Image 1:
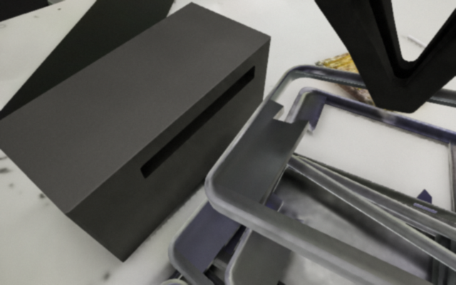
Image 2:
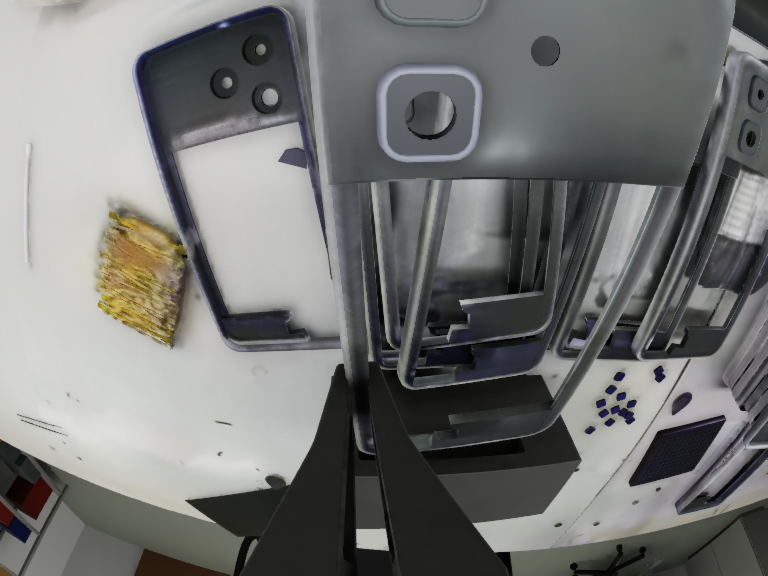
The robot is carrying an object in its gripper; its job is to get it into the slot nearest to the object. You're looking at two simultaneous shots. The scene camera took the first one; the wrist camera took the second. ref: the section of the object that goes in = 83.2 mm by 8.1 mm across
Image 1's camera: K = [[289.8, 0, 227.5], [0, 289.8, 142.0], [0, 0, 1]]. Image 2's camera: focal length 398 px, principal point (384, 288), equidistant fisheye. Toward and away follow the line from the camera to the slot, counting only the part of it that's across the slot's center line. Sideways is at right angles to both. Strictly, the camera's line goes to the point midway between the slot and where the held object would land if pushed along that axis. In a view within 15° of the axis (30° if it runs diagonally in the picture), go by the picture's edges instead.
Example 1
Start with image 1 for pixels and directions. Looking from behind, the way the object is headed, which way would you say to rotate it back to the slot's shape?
Clockwise.
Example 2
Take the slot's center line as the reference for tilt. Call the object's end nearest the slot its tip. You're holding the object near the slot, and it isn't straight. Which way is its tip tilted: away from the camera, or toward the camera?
away
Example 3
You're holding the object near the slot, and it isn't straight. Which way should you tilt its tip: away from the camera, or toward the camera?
toward
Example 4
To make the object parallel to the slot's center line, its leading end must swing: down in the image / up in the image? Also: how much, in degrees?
Up, 11°
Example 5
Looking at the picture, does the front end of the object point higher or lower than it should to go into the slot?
lower
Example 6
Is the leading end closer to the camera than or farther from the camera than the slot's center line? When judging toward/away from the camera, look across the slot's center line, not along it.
Closer
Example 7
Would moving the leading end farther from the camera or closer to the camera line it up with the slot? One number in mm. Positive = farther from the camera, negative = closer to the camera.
9.4
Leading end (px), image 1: (251, 121)
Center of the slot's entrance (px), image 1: (206, 115)
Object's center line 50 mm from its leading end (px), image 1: (373, 160)
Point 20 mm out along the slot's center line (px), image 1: (237, 135)
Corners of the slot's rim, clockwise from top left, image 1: (139, 168), (255, 64), (254, 77), (145, 179)
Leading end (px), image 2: (456, 439)
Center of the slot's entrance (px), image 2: (444, 450)
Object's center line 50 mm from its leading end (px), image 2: (477, 374)
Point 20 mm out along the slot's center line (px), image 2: (452, 425)
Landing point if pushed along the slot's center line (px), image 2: (445, 471)
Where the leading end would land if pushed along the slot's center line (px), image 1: (206, 95)
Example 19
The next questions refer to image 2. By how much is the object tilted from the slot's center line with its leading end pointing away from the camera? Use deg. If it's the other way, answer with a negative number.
13
